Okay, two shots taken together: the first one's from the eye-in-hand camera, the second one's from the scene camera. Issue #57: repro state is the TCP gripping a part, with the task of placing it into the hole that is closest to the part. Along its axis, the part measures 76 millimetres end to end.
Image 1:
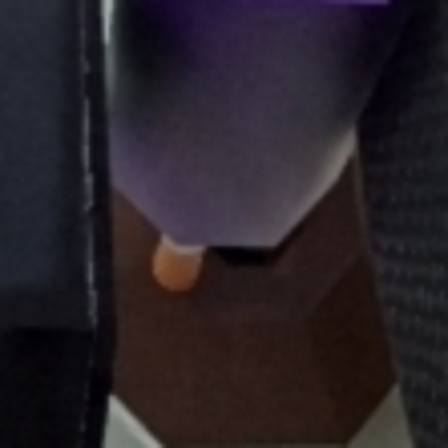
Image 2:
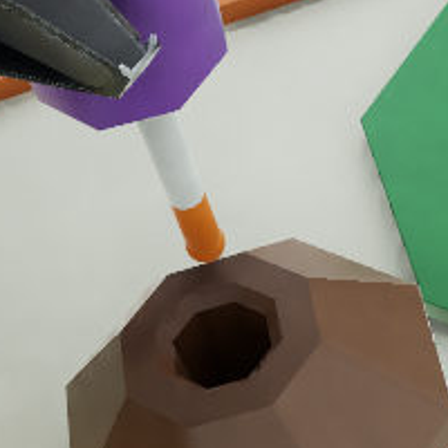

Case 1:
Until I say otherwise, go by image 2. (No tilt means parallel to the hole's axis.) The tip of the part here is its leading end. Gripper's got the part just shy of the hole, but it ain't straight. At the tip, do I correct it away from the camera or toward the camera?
Toward
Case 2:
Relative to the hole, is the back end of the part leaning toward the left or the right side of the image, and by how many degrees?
Toward the right side, 1.9 degrees
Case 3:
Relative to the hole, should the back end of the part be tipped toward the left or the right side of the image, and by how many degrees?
Toward the left side, 1.9 degrees
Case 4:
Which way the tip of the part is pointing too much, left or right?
It points too much to the left.
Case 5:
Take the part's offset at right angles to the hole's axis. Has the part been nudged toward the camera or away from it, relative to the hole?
Away from it
